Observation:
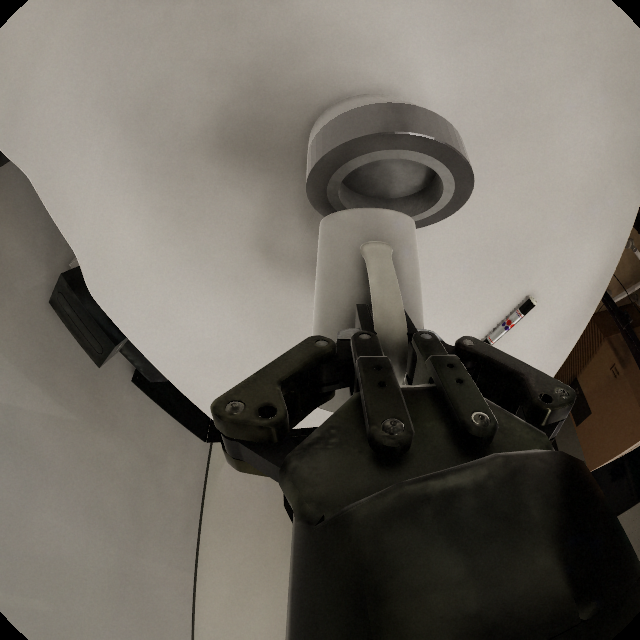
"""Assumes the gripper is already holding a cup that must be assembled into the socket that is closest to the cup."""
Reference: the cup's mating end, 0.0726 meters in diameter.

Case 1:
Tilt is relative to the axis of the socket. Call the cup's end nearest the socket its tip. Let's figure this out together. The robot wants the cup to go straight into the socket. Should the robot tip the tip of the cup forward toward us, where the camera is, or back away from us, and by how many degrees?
Back away from us, 12 degrees.
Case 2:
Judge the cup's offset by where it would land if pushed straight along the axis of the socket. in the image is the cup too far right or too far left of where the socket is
too far left
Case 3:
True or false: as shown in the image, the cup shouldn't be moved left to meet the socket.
True
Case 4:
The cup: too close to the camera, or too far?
Too far
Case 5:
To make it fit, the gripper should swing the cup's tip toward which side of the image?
Left
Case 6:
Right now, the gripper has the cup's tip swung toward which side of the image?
Right
